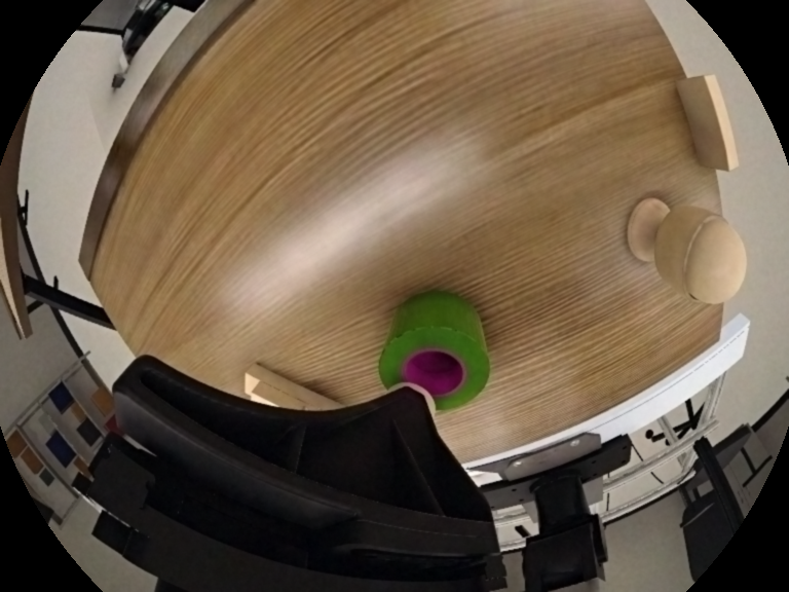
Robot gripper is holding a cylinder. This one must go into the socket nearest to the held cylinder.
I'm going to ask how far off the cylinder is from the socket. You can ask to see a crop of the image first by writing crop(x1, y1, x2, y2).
crop(330, 330, 490, 490)
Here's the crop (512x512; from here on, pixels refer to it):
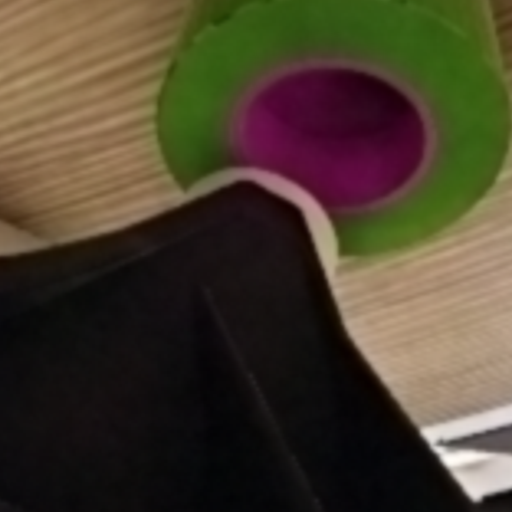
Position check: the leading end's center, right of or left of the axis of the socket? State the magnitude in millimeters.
11 mm left
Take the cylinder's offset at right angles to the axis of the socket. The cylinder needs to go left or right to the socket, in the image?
Right
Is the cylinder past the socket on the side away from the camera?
Yes
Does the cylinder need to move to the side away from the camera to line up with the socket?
No
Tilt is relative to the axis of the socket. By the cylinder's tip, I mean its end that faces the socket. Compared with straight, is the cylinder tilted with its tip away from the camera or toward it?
It's tilted with its tip away from the camera.
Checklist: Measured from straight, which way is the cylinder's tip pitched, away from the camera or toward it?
The tip is pitched 15.7° away from the camera.
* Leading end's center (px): (255, 241)
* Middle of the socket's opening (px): (332, 142)
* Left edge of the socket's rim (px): (238, 133)
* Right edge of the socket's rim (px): (426, 149)
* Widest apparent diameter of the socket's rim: 185 px
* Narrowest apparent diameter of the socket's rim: 138 px
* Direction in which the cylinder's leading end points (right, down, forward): [0.32, -0.16, 0.93]
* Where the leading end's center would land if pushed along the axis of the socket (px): (260, 211)
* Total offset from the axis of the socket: 21 mm
